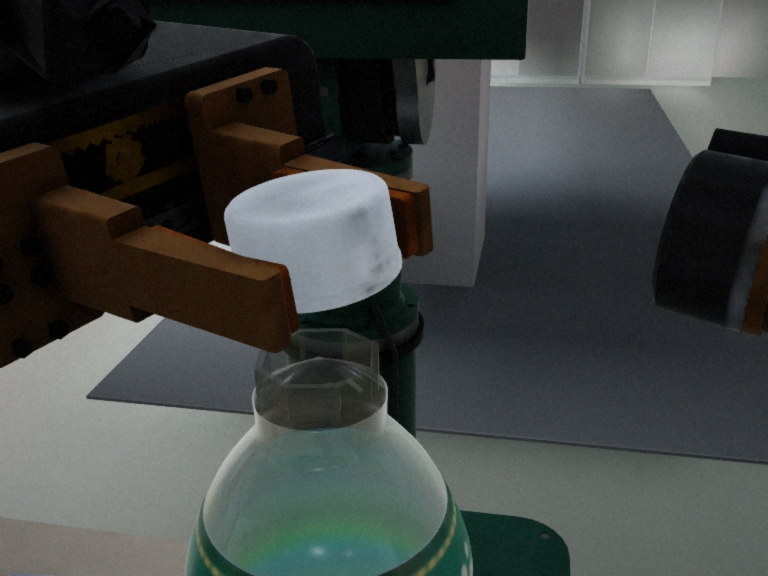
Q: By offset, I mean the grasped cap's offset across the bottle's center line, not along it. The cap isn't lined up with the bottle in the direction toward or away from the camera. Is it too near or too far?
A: Too near
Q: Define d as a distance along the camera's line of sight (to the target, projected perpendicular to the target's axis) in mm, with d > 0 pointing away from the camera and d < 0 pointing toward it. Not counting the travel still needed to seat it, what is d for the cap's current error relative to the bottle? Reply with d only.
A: -0.9
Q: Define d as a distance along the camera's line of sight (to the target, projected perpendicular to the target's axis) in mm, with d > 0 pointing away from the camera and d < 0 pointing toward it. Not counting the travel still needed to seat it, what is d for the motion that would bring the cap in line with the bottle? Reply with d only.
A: 0.9
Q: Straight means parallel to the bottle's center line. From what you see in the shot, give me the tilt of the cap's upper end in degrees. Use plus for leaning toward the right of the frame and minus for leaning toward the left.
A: -7°
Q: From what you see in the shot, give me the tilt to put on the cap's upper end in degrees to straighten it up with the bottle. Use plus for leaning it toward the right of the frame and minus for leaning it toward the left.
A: 7°
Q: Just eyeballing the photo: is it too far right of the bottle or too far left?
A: It's too far right.
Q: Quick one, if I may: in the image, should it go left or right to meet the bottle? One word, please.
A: left
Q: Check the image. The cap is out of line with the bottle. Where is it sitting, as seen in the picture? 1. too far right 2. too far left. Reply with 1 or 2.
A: 1
